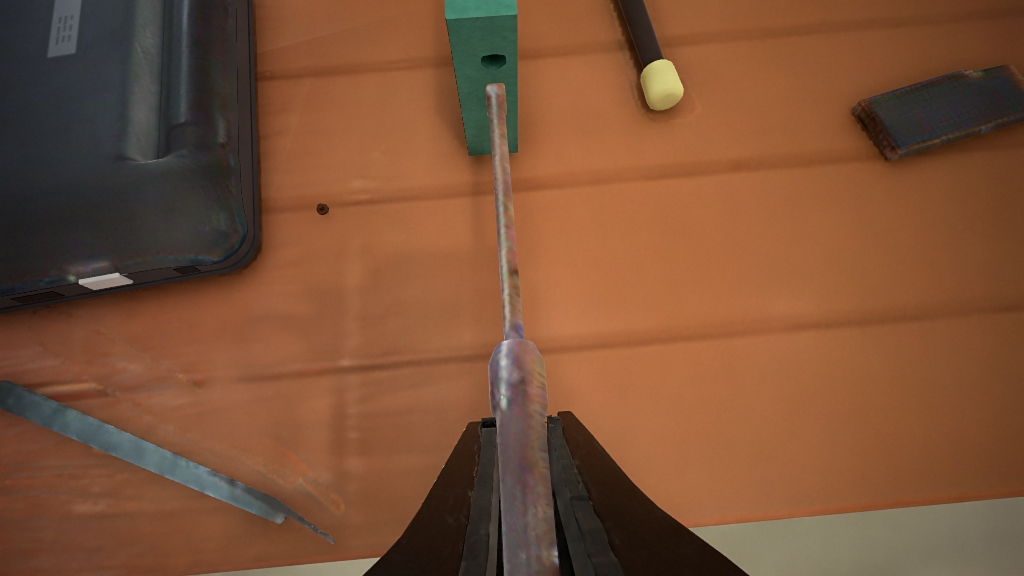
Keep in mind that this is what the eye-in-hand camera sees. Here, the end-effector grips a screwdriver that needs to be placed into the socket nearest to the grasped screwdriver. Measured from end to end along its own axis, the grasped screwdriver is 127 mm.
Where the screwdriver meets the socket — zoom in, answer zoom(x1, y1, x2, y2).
zoom(420, 0, 620, 200)
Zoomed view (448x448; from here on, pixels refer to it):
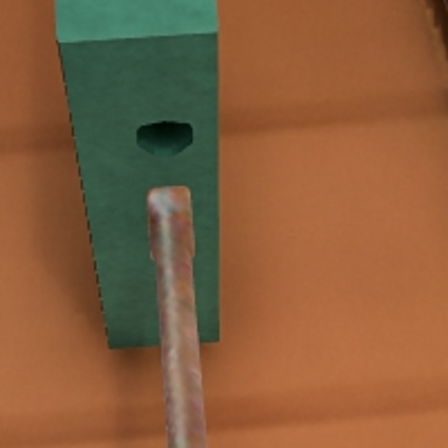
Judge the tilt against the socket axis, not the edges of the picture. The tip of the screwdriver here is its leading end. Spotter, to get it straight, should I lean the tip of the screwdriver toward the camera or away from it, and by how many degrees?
Toward the camera, 6.1°
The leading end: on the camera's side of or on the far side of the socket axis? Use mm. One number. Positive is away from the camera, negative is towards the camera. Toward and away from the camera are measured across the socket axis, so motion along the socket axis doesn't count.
-1.8
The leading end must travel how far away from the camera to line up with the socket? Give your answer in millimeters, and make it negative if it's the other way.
1.8
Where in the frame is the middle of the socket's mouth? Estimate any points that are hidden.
(165, 139)
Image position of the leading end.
(168, 192)
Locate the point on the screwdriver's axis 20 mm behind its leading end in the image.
(178, 323)
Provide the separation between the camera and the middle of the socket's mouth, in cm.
15.4 cm
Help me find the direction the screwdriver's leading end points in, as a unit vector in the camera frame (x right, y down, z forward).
[-0.07, -0.90, 0.42]
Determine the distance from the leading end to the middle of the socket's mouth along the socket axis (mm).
9.6
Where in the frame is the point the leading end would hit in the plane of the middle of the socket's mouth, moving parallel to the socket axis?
(163, 128)
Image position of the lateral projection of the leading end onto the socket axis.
(169, 203)
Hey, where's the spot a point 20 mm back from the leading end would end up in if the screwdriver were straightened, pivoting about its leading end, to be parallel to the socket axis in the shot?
(178, 335)
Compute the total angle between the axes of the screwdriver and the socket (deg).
6.1
